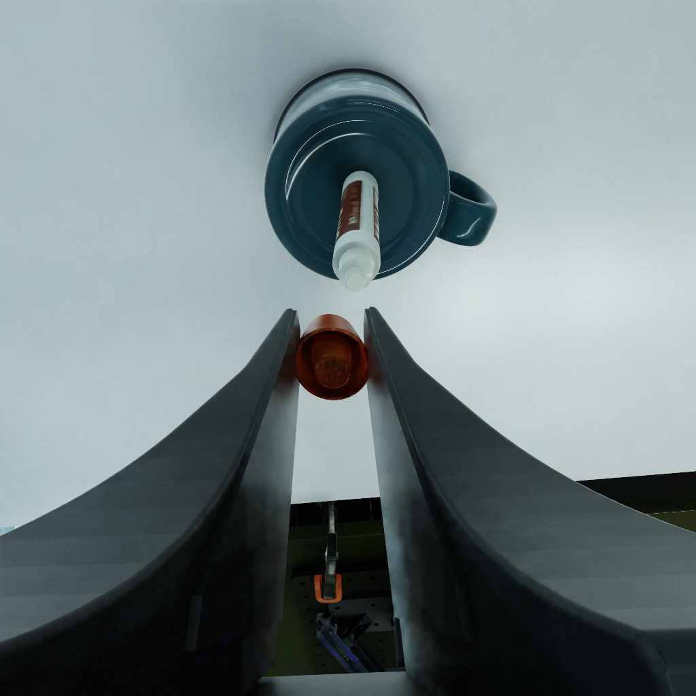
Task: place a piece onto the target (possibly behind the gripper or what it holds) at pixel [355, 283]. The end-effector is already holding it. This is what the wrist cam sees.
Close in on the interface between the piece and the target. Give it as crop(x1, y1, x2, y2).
crop(210, 210, 450, 450)
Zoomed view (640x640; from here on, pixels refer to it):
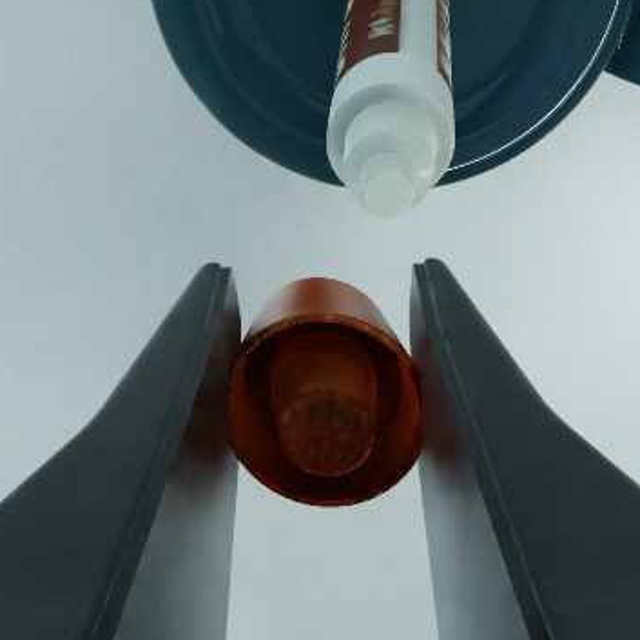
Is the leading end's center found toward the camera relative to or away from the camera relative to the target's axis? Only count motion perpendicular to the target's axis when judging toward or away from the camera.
away
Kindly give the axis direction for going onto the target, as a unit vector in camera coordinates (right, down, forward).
[-0.01, -0.55, 0.84]
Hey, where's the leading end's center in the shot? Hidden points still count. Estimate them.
[322, 344]
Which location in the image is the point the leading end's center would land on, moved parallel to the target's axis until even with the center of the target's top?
[325, 209]
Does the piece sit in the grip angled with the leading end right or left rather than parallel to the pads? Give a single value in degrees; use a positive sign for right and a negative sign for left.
2
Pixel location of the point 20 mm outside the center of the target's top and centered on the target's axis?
[393, 275]
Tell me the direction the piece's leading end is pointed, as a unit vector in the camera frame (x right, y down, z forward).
[0.01, -0.33, 0.94]
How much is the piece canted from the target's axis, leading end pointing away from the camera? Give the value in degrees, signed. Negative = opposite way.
14
